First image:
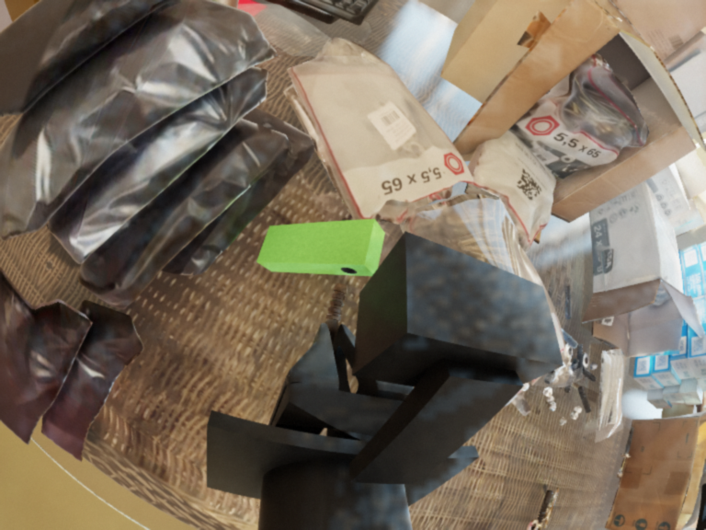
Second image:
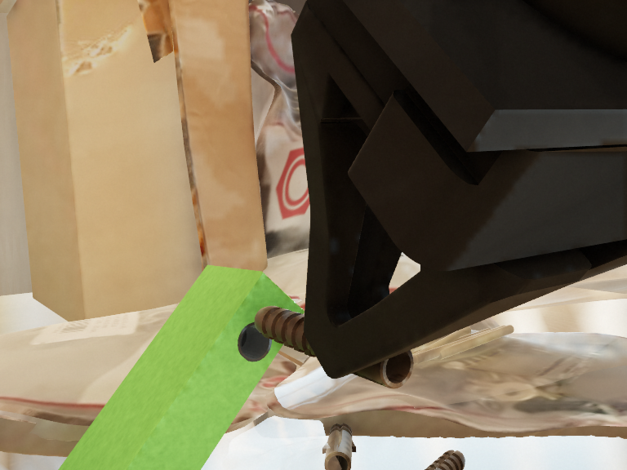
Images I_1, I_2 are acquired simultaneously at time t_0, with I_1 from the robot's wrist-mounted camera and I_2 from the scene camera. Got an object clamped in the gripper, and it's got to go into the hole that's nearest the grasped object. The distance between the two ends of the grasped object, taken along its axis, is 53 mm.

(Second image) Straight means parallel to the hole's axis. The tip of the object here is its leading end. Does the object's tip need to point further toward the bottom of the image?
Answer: Yes
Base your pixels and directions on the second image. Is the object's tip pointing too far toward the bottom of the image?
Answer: No
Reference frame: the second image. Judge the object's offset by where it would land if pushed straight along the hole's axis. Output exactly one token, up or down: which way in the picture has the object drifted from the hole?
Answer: up
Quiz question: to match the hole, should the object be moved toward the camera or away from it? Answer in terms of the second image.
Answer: Away from it
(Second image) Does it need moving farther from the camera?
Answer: Yes.
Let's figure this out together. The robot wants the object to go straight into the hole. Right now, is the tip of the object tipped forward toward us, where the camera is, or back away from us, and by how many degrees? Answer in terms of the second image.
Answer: Forward toward us, 3 degrees.
